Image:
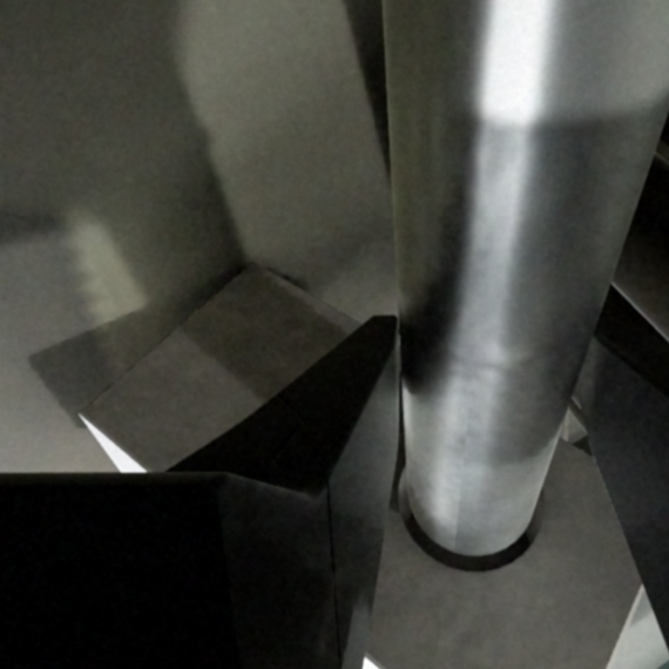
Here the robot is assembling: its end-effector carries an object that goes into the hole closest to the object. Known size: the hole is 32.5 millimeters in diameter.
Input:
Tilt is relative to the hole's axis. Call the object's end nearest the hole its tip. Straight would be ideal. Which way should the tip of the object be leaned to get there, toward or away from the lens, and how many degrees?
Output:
Toward the lens, 3°
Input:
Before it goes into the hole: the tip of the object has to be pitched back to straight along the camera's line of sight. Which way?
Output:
Toward the lens
